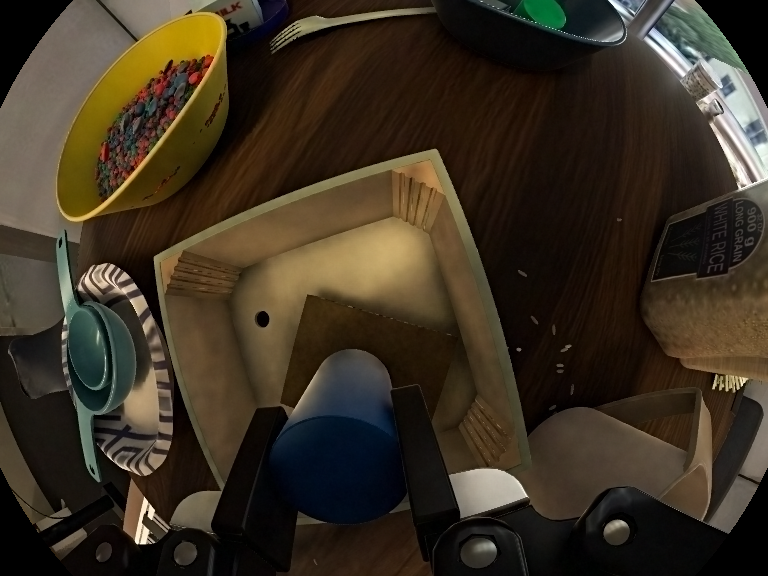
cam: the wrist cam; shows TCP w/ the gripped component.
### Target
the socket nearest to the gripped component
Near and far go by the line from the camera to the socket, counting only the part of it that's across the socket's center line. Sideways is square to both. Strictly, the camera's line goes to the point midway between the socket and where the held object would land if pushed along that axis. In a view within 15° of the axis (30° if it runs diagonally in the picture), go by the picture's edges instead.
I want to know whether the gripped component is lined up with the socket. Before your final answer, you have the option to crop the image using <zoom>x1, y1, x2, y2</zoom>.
<zoom>190, 230, 460, 500</zoom>
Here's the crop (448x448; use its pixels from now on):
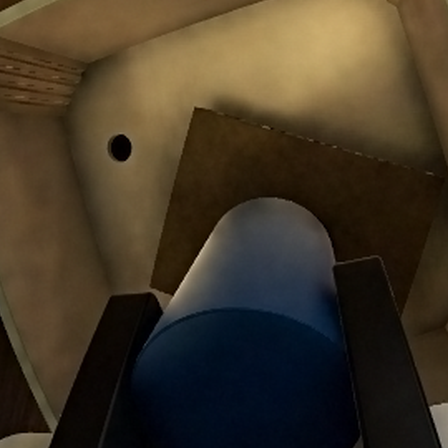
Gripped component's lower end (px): [270, 257]
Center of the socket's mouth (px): [279, 256]
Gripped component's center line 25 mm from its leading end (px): [263, 301]
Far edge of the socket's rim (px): [254, 301]
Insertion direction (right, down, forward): [0.04, 0.08, 1.00]
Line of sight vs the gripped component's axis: 20°
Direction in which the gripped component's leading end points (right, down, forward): [-0.05, -0.01, 1.00]
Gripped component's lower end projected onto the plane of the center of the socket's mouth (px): [283, 236]
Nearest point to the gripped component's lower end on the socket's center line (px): [266, 282]

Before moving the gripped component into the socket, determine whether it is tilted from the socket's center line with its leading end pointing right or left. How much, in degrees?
Left, 7°

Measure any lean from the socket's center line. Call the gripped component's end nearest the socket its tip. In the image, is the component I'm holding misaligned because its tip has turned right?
No

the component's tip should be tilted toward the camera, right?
no

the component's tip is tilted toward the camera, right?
yes

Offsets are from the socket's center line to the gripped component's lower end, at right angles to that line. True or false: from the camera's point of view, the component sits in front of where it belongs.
True
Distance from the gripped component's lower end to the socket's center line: 6.3 mm
